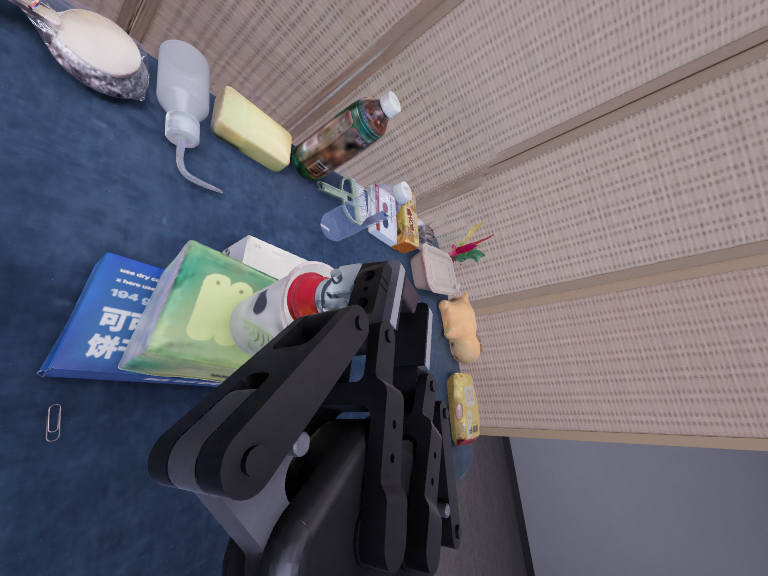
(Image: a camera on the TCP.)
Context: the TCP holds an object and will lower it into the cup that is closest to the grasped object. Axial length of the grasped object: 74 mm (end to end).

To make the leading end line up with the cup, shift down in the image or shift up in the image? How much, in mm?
Down, 8.8 mm
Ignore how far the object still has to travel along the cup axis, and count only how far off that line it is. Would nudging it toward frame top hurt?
Yes
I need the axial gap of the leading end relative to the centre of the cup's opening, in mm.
10.0 mm
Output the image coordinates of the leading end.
(308, 300)
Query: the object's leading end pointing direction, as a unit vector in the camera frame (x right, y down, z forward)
[-0.83, 0.07, 0.56]
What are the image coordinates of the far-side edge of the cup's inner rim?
(352, 300)
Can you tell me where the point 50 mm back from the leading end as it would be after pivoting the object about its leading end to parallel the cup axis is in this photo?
(366, 282)
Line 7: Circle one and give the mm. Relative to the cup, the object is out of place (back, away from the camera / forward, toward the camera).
Forward, toward the camera, 20.3 mm
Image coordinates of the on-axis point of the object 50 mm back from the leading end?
(368, 296)
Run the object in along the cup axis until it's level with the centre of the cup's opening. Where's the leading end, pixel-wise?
(299, 303)
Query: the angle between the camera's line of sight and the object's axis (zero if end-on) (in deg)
41°
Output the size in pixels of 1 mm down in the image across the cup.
1.3
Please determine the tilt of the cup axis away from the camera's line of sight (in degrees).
44°
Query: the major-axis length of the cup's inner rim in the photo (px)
93 px
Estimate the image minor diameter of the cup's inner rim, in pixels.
69 px
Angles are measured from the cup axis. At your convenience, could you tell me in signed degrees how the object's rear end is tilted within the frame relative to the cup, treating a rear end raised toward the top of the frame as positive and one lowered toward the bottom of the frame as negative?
-9°
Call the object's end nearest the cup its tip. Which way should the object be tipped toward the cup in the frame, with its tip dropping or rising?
dropping
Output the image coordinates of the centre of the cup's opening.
(323, 309)
